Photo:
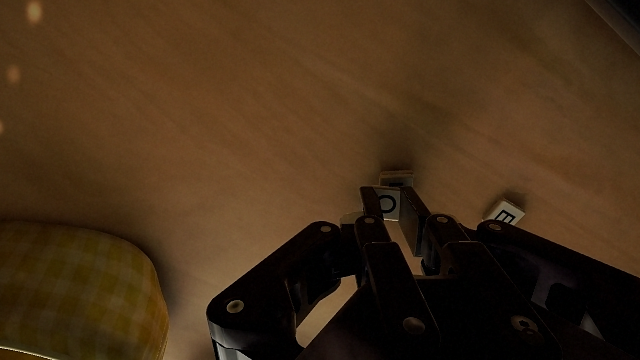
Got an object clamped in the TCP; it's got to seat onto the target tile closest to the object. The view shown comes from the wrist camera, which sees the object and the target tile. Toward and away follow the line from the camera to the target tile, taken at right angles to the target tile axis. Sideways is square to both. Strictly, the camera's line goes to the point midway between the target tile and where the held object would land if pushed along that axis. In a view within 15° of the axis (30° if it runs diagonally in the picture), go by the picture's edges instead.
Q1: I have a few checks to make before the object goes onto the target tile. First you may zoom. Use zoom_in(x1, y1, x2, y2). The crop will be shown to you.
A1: zoom_in(330, 130, 440, 240)
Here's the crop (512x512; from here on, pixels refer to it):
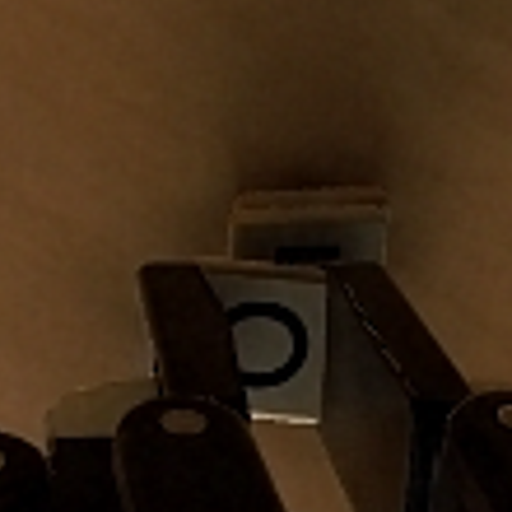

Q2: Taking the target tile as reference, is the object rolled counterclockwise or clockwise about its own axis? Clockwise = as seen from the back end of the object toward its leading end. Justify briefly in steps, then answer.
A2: Across its leading end, its midline runs from (175, 326) to (329, 342)
Matched to the target tile, that would run from (174, 337) to (330, 331)
So it's rolled about 9° clockwise
Answer: Clockwise

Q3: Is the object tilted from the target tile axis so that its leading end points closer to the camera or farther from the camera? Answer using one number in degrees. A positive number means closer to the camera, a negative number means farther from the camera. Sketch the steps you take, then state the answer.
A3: If it were straight, the object would be seen about 31° from end-on
It's seen about 22° from end-on
Its back end leans 31 - 22 = 9° closer to the camera, so its leading end points farther from the camera
Answer: -9
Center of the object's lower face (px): (252, 334)
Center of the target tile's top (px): (307, 287)
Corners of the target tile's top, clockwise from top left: (233, 220), (391, 213), (378, 351), (227, 358)
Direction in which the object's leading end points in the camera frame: [0.02, -0.26, 0.97]
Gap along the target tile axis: 4.3 mm
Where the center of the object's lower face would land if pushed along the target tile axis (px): (245, 317)
